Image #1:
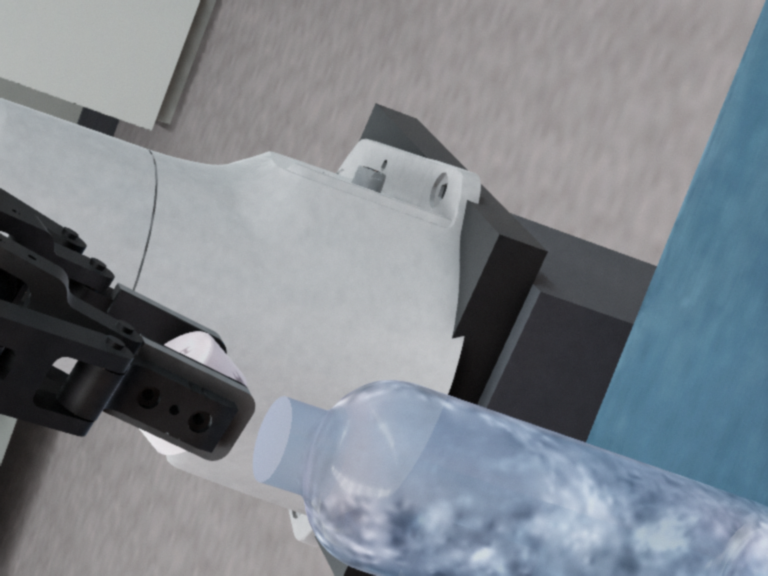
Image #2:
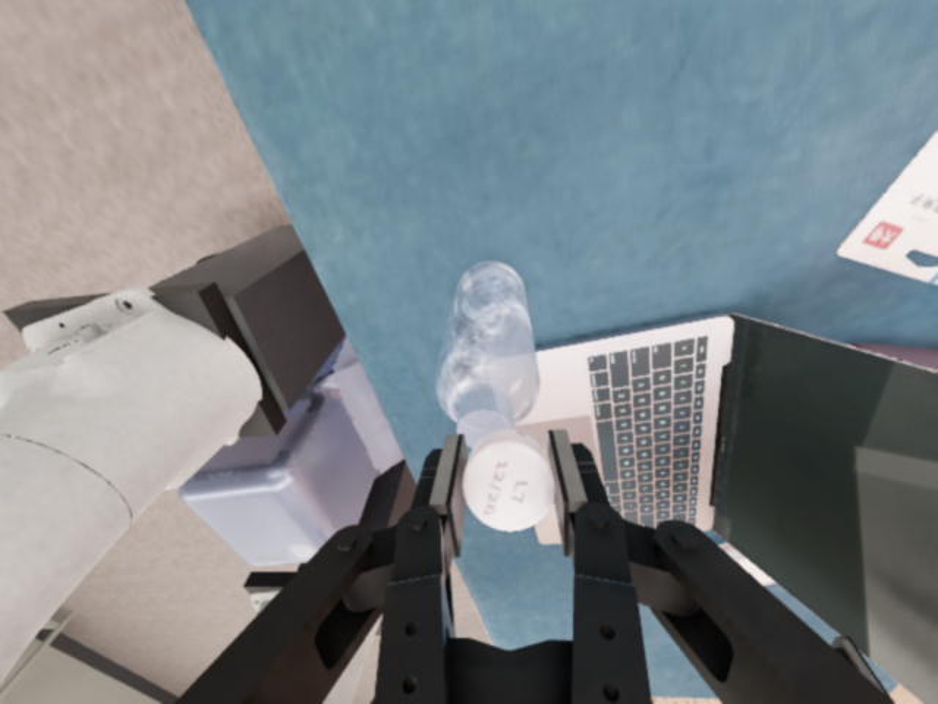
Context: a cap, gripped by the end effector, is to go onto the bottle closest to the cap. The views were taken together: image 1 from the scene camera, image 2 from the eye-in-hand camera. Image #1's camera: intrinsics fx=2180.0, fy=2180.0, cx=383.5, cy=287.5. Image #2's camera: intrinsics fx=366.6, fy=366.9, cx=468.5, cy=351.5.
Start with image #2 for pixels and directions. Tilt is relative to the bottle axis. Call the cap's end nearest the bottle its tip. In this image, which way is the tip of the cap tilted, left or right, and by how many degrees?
Right, 3 degrees
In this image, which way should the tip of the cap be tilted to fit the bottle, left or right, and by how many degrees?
Left, 3 degrees
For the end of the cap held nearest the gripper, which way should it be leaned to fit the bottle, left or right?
right
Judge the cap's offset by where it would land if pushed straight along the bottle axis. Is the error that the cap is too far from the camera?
No
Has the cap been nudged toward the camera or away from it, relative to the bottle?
Toward it
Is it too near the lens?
Yes
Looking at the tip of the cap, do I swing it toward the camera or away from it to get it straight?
Toward
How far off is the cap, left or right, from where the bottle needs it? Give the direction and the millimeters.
10 mm right
